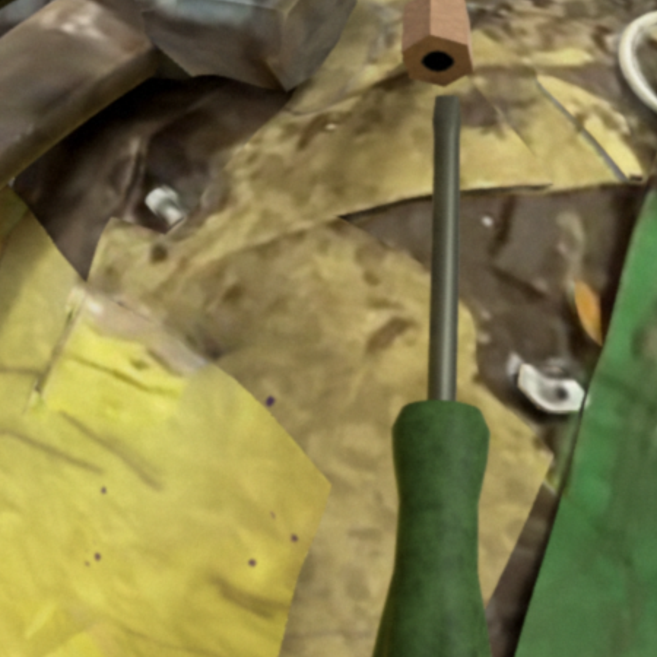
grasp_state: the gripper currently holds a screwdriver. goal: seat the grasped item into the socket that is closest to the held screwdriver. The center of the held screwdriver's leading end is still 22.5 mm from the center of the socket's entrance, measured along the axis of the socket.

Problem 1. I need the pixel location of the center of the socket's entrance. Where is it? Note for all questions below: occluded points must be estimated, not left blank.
(437, 61)
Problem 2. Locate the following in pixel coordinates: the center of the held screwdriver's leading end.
(446, 96)
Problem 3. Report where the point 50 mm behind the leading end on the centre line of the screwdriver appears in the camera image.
(444, 291)
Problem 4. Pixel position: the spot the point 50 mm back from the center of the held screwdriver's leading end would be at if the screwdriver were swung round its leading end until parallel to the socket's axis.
(448, 261)
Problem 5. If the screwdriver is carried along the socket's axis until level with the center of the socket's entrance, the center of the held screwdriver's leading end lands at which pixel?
(445, 49)
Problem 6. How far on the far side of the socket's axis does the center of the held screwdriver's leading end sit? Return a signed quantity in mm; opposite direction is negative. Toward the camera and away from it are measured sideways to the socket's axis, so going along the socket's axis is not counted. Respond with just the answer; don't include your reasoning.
-3.7
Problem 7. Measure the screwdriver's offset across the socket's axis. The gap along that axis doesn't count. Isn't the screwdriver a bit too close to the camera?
Yes
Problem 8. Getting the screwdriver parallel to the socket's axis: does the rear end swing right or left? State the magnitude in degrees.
right, 1°
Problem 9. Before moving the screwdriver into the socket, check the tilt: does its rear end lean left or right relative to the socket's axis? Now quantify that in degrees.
left, 1°
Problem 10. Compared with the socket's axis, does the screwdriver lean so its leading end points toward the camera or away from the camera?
toward
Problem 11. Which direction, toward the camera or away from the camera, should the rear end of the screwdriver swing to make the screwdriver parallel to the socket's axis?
toward
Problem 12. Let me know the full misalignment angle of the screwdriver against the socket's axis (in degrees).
11°
